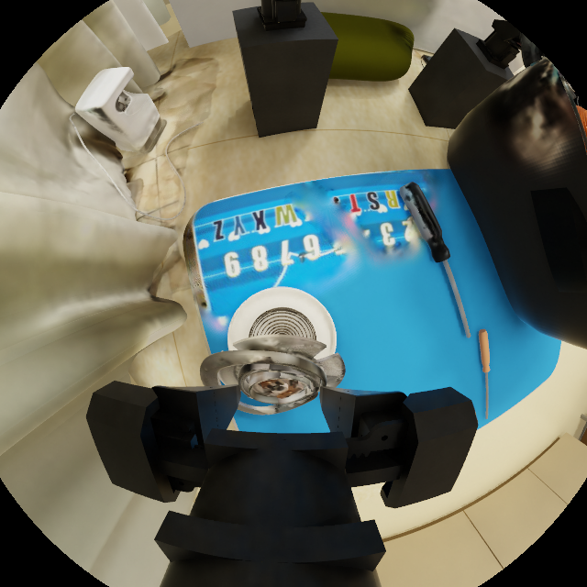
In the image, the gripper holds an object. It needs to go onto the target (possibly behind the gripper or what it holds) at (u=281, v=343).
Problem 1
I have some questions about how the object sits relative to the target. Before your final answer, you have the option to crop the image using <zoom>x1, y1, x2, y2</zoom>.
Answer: <zoom>150, 260, 370, 480</zoom>
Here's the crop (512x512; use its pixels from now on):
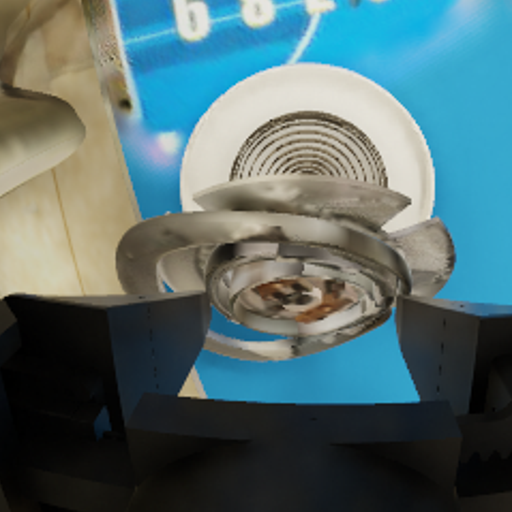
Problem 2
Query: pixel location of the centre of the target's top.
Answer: (306, 194)
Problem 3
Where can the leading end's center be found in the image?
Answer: (303, 268)
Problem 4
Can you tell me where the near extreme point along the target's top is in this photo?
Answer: (313, 64)
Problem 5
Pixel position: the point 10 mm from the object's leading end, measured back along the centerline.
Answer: (302, 295)
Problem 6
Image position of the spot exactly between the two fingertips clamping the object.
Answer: (308, 305)
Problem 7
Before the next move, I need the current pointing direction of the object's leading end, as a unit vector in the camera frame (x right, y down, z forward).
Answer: [-0.01, -0.65, 0.76]
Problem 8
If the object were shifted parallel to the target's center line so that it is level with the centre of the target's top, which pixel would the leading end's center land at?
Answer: (305, 216)
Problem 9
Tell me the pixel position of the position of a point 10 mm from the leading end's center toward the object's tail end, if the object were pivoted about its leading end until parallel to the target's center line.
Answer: (302, 282)
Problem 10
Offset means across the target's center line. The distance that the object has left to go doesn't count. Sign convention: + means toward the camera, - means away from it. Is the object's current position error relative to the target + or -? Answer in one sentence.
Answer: The error is -.
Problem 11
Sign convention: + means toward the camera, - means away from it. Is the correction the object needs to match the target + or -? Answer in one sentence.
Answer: The correction is +.
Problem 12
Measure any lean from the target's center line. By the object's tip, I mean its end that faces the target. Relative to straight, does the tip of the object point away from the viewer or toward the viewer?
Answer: toward
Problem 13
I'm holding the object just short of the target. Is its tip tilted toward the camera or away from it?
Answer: Toward the camera.
